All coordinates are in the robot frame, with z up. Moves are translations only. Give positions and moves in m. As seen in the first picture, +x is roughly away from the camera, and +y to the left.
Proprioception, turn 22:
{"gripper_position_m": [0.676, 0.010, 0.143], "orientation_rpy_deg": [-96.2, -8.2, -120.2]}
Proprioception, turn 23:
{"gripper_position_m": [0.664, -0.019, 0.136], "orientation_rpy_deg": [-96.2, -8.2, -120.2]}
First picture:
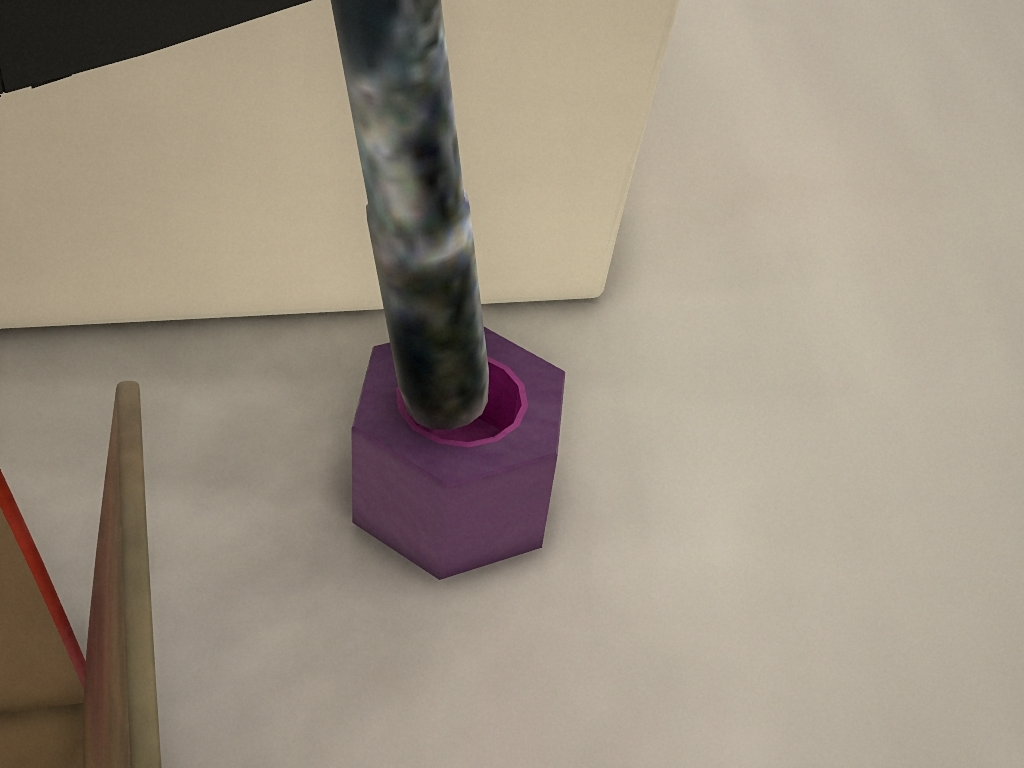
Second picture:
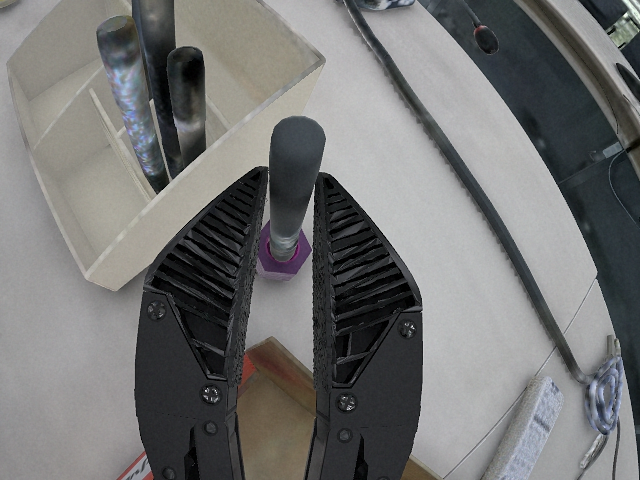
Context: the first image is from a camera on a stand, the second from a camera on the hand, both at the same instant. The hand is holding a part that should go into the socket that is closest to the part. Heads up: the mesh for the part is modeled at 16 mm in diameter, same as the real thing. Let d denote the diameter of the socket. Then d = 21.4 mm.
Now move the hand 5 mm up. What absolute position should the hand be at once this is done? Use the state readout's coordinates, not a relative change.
[0.664, -0.019, 0.141]

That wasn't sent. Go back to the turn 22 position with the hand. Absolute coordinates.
[0.676, 0.010, 0.143]
